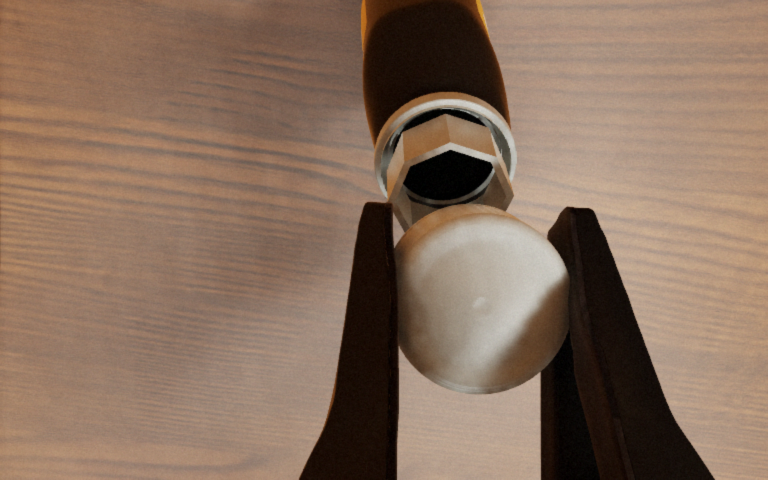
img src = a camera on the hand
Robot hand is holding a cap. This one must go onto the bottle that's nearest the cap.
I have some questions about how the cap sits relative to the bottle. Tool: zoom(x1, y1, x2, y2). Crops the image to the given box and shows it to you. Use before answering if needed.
zoom(240, 50, 670, 480)
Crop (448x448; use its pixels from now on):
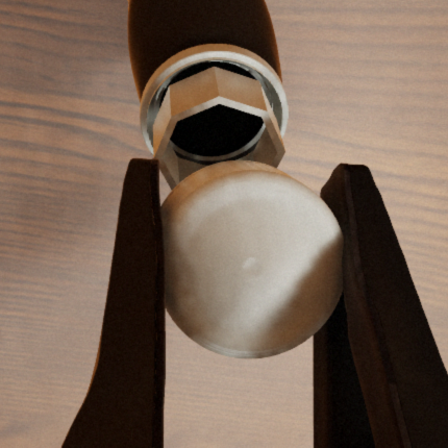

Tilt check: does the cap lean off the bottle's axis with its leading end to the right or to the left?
Left

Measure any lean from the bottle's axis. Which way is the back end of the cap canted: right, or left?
It's canted right.

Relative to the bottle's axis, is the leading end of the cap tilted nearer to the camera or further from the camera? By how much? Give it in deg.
Further, 27°

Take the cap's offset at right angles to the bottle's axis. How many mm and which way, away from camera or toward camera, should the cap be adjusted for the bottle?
5 mm toward the camera.

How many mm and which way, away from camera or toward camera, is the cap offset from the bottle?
5 mm away from the camera.
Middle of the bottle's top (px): (219, 155)
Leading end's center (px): (237, 248)
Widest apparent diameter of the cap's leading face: 178 px
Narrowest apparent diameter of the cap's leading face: 172 px
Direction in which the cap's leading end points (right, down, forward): [-0.04, -0.12, 0.99]
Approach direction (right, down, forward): [-0.01, -0.57, 0.82]
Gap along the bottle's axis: 22 mm
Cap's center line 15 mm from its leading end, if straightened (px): (247, 309)
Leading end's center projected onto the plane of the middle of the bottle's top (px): (226, 176)
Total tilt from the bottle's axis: 28°
